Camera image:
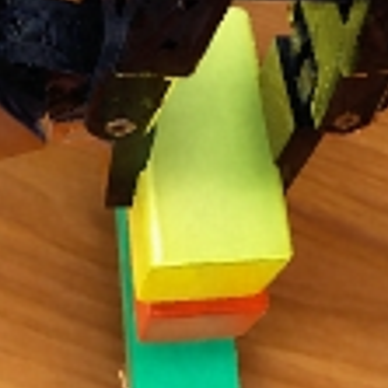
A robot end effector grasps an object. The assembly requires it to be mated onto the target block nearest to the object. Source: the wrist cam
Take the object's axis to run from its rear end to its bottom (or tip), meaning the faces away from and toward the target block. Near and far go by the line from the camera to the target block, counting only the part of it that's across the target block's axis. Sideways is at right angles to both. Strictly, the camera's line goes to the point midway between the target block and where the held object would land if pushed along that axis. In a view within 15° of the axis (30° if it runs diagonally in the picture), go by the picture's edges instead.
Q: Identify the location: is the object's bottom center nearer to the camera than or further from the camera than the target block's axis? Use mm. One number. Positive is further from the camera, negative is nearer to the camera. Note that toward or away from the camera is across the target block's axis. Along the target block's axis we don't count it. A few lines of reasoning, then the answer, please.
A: Bottom at (184, 179), target block at (197, 193)
Gap along the axis ≈ 1.6 mm
Pushed straight on, it lands at (183, 182)
Its miss has a component of 5.3 px further from the camera
Scale that way ≈ 3.7 px/mm
Offset = 5.3 / 3.7 = 1.4 mm
So: 1.4
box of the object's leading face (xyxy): [114, 72, 259, 304]
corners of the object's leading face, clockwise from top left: (114, 75), (224, 72), (259, 296), (134, 304)
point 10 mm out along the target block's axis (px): (204, 176)
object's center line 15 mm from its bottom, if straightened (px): (194, 151)
